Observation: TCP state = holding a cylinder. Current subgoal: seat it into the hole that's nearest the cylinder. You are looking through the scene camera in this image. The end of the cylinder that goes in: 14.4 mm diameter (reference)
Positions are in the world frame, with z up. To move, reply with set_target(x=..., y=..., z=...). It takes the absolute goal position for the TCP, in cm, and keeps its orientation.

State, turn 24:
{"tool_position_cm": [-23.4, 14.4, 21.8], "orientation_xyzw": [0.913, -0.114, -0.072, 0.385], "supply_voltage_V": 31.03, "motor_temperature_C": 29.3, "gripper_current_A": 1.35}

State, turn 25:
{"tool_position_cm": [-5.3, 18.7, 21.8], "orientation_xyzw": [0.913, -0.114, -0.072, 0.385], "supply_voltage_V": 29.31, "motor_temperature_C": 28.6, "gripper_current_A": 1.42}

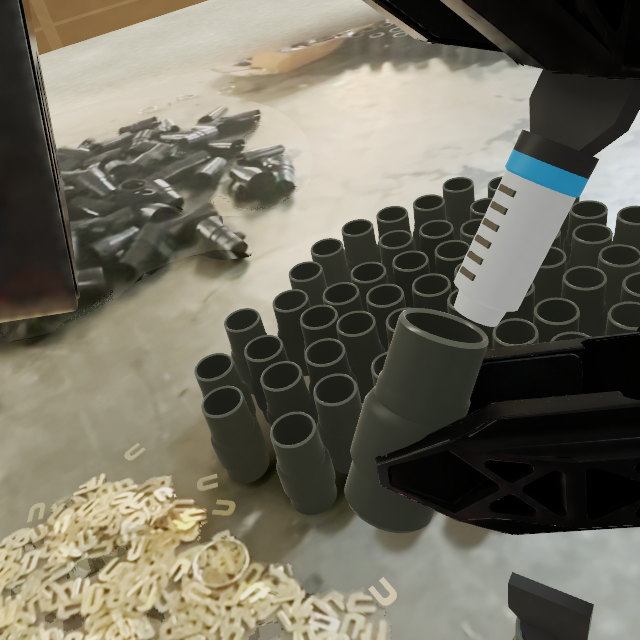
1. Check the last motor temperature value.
28.6 C
